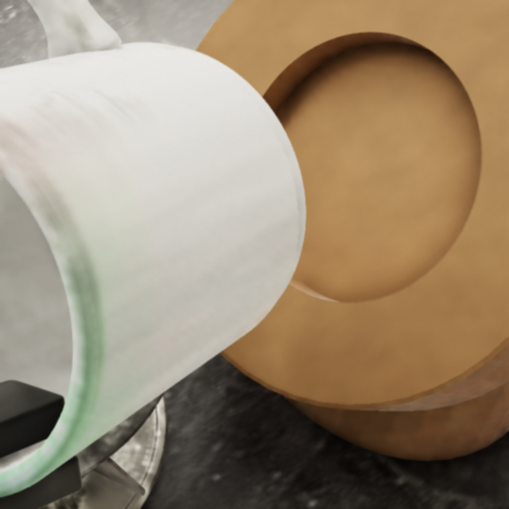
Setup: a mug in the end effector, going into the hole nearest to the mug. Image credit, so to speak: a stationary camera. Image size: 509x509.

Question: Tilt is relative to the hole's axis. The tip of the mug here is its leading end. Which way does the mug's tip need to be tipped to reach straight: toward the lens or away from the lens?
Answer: Toward the lens, by 7°.

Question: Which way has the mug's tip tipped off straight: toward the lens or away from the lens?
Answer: Away from the lens, by 7°.

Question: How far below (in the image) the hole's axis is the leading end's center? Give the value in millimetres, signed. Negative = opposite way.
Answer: +20.7

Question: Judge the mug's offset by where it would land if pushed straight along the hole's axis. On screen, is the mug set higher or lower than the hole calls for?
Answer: lower
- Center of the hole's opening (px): (353, 166)
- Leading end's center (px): (176, 193)
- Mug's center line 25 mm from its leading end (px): (117, 219)
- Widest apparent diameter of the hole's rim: 274 px
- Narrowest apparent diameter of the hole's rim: 237 px
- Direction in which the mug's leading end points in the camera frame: [0.49, -0.28, 0.82]
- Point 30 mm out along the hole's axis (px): (303, 148)
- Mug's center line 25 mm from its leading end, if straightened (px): (114, 177)
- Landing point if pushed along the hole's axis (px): (335, 234)
